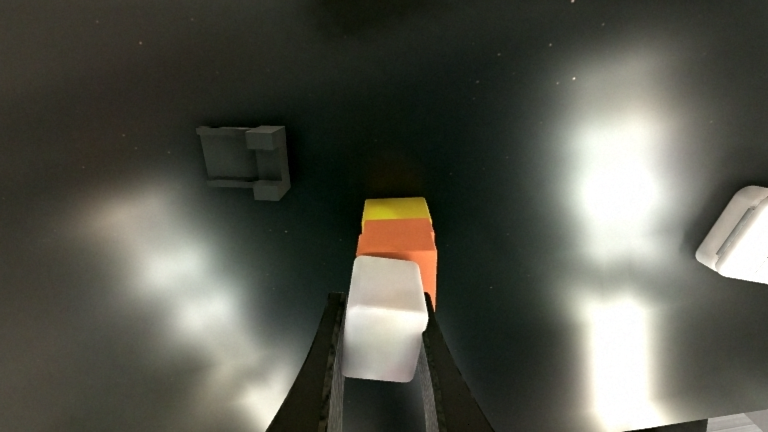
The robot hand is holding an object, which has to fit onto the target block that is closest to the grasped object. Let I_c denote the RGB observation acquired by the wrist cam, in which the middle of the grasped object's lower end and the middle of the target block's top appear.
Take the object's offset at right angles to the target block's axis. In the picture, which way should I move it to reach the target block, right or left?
right
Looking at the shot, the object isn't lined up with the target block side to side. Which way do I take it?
Right
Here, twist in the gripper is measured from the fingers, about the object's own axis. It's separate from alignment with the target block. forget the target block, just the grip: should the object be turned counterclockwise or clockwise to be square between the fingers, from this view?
counterclockwise
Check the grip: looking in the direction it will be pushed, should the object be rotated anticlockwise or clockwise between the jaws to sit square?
It should be rotated anticlockwise between the jaws.
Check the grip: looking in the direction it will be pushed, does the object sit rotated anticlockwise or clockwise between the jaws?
It sits rotated clockwise between the jaws.
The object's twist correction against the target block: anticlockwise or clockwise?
The twist correction is anticlockwise.
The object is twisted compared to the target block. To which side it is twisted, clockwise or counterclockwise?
Clockwise
